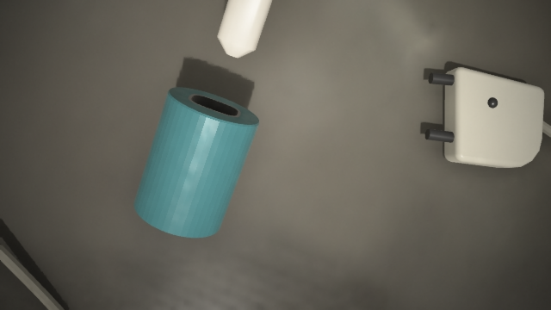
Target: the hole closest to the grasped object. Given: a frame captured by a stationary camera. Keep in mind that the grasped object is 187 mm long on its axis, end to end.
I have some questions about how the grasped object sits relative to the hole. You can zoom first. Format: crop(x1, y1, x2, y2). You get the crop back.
crop(100, 0, 320, 220)
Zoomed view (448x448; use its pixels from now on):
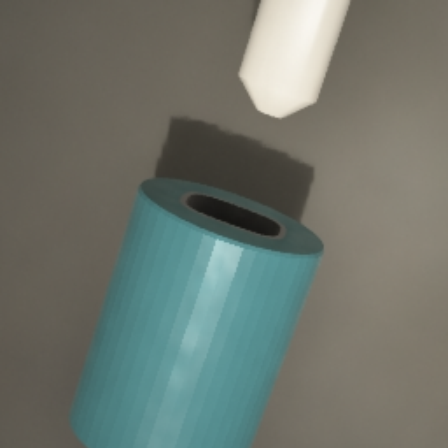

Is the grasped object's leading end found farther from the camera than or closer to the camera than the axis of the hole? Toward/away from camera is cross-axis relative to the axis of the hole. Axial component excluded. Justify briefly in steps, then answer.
Leading end at (269, 112), hole at (234, 214)
Gap along the axis ≈ 17.7 mm
Pushed straight in, it lands at (232, 222)
Its miss has a component of 7.7 px closer to the camera
Scale that way ≈ 1.49 px/mm
Offset = 7.7 / 1.49 = 5.2 mm
Answer: Closer

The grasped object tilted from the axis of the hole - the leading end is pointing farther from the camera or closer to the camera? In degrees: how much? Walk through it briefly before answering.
If it were straight, the grasped object would be seen about 83° from end-on
It's seen about 81° from end-on
Its back end leans 83 - 81 = 2° closer to the camera, so its leading end points farther from the camera
Answer: Farther, 2°

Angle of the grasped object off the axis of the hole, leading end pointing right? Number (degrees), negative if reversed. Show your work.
Leading end at (269, 112)
10 mm back along its center line: (291, 47)
If it were straight, that would be at (292, 47)
The difference has a component of 1.1 px left
At about 6.96 px/mm, that's 1.1 / 6.96 = 0.2 mm
Its back end leans asin(0.2 / 10) = 1° that way, so its leading end points right
Answer: 1
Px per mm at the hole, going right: 6.3
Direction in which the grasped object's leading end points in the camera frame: [-0.34, 0.88, 0.33]
